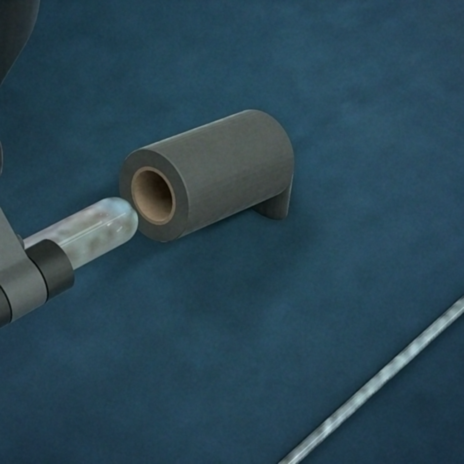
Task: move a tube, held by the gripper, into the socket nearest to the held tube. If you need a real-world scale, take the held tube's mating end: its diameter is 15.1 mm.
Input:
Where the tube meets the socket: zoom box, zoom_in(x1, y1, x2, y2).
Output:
zoom_in(30, 120, 220, 310)
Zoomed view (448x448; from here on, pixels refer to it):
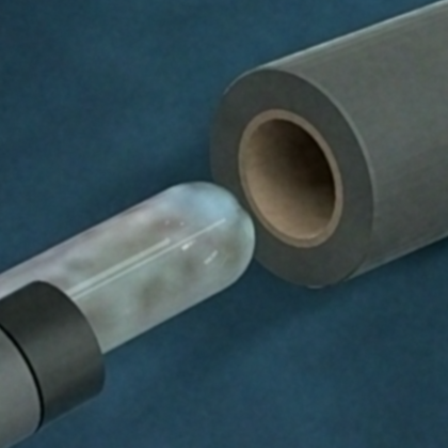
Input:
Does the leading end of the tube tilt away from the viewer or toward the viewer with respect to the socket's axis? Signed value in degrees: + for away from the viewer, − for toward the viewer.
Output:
-7
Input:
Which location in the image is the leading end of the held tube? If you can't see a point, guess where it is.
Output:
[239, 216]
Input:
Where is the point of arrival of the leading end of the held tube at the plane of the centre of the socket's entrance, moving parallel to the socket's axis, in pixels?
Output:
[301, 191]
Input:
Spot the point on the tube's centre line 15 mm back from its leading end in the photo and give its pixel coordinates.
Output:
[155, 260]
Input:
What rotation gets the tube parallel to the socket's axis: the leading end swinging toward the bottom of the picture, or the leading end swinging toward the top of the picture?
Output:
down
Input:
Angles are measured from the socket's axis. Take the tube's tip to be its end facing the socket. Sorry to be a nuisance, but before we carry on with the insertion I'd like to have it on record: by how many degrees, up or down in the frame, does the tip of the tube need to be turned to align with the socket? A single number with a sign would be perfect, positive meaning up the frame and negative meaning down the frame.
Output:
-5°
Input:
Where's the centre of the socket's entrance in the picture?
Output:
[290, 178]
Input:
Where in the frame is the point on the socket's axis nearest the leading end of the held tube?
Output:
[227, 203]
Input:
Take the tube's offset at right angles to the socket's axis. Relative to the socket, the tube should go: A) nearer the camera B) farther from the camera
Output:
B
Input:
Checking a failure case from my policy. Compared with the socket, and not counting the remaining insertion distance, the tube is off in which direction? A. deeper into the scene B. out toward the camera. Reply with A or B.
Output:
B
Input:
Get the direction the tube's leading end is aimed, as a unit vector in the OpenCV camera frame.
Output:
[0.69, -0.39, 0.60]
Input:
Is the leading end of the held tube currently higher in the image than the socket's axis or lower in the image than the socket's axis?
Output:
lower
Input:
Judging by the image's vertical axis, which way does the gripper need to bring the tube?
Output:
Up
